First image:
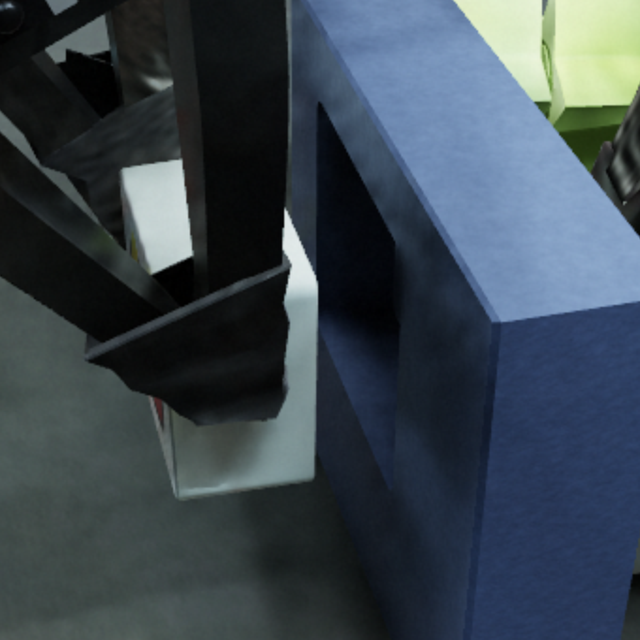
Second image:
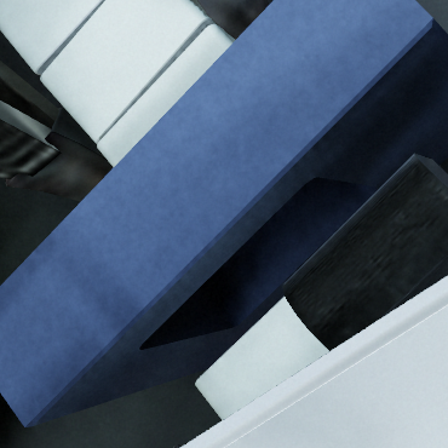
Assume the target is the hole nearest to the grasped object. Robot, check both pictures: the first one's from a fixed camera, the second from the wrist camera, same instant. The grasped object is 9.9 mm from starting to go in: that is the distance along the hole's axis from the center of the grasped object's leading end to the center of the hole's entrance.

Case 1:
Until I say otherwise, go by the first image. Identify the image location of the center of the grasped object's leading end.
[286, 311]

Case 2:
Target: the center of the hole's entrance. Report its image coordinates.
[354, 292]

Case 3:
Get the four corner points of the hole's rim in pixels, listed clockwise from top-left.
[317, 95], [403, 253], [392, 497], [315, 323]

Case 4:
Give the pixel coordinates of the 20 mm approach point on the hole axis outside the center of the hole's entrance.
[220, 313]

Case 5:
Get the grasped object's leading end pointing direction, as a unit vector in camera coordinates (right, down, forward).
[0.99, -0.14, 0.00]

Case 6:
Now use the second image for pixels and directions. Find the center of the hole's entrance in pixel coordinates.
[269, 261]

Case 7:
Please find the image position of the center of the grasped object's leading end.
[303, 305]

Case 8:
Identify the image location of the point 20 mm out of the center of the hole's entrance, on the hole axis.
[339, 344]

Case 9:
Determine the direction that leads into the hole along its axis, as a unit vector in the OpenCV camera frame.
[-0.65, -0.71, 0.27]

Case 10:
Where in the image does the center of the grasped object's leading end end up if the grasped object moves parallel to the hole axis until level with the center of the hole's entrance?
[269, 265]

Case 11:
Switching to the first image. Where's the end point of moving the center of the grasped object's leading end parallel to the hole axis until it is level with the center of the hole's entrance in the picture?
[351, 301]

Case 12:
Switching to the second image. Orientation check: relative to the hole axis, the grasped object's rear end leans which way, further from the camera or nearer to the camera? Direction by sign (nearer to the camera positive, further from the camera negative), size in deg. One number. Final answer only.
1

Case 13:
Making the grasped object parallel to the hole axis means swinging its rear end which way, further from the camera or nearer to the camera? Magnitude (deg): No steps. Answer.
further, 1 degree

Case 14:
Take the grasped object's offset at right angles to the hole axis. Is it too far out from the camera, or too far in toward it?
Too far out from the camera, 2.9 mm.

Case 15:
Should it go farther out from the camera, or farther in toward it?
Farther in toward the camera, 2.9 mm.

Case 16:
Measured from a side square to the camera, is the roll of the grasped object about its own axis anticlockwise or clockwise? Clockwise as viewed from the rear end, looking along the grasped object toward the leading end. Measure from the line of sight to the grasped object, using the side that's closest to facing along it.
anticlockwise
